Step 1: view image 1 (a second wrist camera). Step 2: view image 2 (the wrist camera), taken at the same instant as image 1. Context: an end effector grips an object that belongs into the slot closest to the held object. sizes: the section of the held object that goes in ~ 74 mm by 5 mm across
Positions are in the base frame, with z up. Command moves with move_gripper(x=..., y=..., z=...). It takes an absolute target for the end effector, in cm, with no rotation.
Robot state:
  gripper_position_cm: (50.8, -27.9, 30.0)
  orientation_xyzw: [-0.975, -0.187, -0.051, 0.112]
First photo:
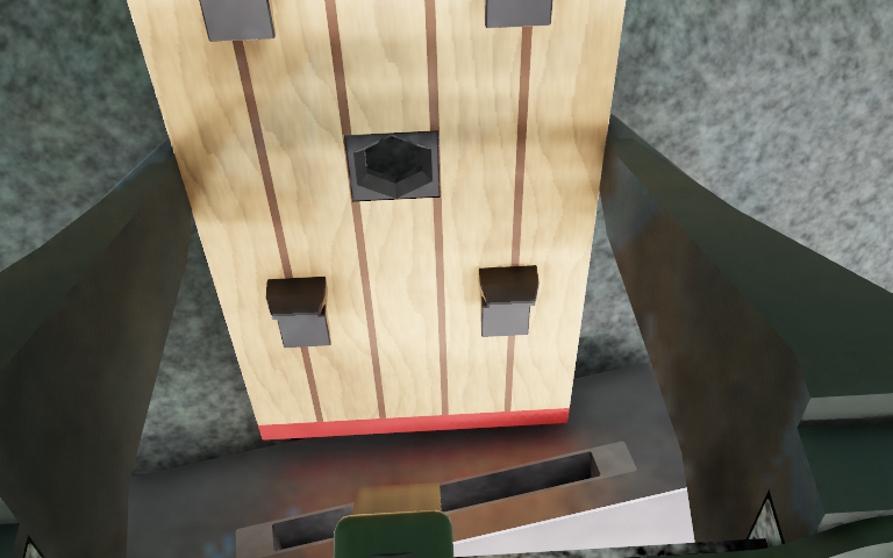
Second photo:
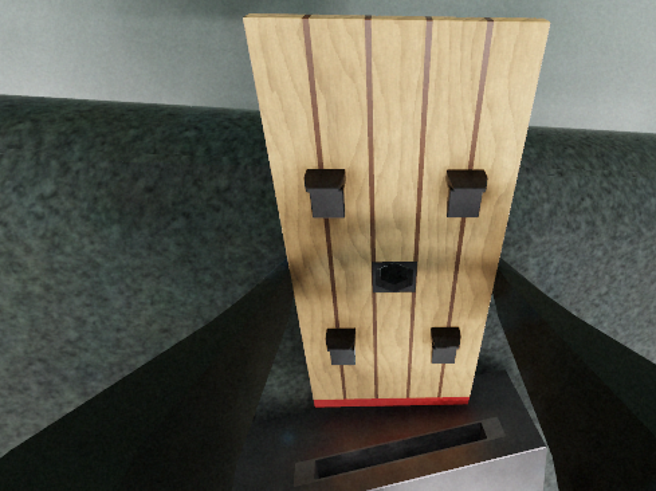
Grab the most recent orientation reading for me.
[-0.975, -0.187, -0.051, 0.112]
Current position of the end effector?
(50.8, -27.9, 30.0)
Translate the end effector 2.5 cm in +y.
move_gripper(x=50.8, y=-25.4, z=30.0)
